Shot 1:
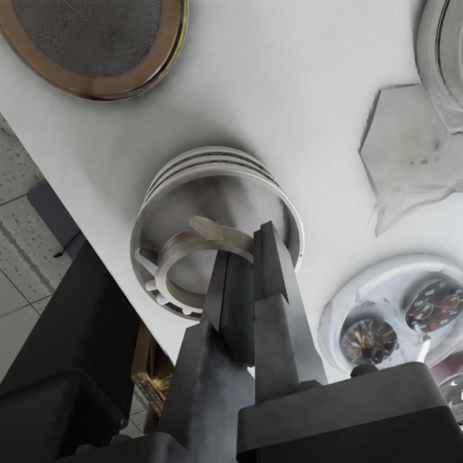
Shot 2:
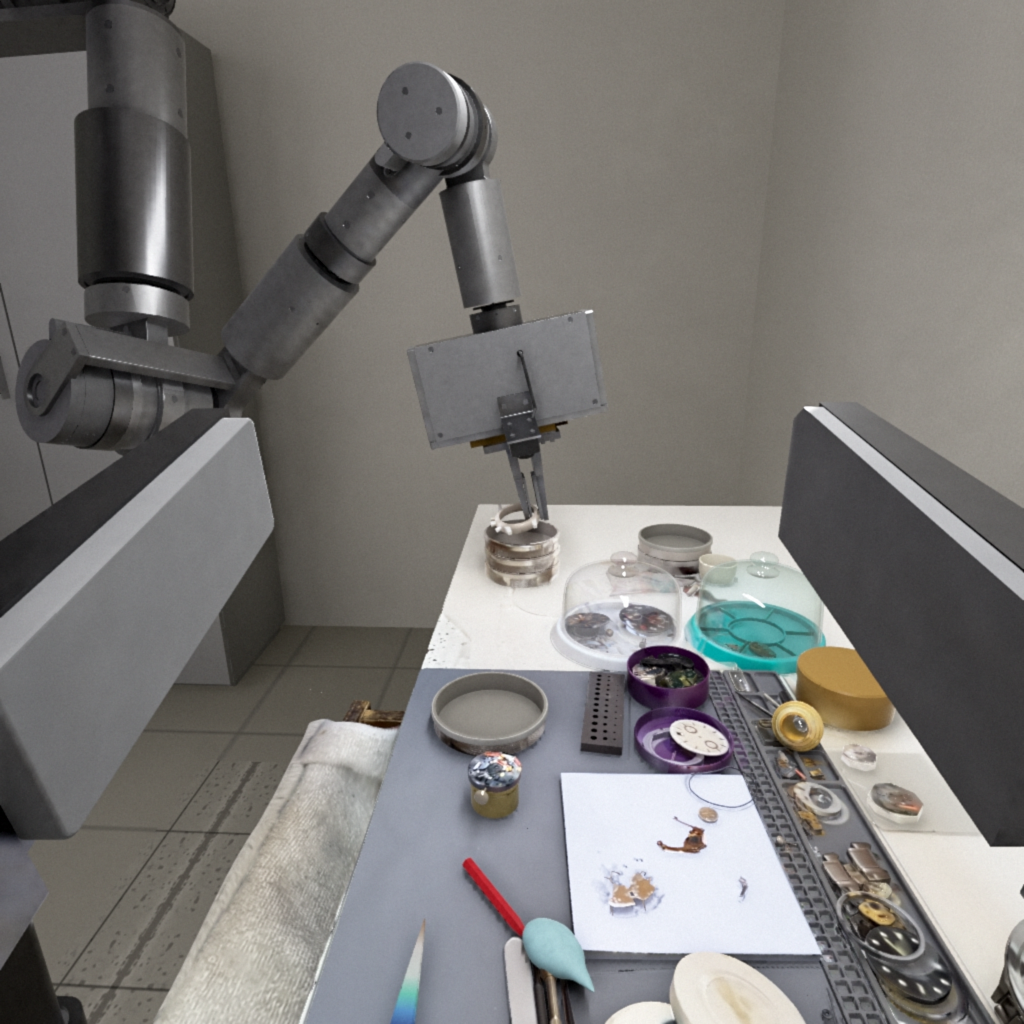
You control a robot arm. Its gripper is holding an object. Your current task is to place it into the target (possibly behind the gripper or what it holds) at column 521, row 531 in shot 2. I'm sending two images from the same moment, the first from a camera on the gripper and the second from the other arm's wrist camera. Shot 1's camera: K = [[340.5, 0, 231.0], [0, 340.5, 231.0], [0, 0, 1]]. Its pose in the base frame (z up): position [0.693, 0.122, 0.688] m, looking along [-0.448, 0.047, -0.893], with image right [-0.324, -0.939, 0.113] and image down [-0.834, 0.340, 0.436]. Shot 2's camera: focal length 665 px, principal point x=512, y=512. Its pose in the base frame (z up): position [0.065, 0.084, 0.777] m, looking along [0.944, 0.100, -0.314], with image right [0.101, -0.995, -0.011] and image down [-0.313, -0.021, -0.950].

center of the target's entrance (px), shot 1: x=219, y=254
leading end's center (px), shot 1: x=211, y=263
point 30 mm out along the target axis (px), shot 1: x=227, y=302
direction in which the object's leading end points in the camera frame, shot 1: [-0.06, -0.67, 0.74]
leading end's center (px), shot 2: x=518, y=522
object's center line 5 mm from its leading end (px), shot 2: x=517, y=517
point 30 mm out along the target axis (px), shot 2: x=521, y=499
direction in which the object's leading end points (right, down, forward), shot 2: [0.17, 0.84, 0.52]
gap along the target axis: 0.0079 m
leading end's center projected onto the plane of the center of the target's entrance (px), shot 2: x=518, y=530
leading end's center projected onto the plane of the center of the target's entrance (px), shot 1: x=210, y=253
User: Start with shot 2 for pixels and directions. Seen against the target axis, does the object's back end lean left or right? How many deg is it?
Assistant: left, 9 degrees
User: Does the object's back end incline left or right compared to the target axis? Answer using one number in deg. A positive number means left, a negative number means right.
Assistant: 9
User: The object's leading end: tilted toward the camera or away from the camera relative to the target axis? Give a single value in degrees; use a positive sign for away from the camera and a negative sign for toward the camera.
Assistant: 13
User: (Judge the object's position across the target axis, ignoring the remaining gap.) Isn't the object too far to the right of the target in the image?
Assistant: No
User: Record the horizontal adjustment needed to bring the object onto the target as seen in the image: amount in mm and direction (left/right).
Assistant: 2.9 mm right
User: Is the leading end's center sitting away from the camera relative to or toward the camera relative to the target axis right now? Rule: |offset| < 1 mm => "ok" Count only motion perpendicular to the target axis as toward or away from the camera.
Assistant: away
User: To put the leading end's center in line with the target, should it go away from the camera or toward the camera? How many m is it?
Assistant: toward, 0.0023 m
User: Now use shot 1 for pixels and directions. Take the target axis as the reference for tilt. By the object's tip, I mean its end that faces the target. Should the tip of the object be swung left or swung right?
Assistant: It should be swung left.
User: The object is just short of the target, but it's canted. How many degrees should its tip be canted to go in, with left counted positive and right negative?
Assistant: +4°
